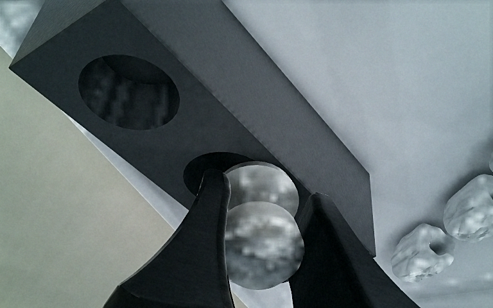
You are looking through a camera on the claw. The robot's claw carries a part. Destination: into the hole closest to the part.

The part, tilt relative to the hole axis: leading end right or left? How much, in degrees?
Left, 5 degrees
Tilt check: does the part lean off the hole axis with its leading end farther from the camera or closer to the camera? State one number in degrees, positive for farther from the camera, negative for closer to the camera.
19
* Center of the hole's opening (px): (226, 181)
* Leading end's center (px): (254, 195)
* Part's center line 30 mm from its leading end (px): (258, 258)
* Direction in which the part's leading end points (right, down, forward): [-0.03, -0.51, 0.86]
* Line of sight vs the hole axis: 52 degrees
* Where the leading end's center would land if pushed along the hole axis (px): (255, 183)
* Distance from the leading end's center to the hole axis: 9.3 mm
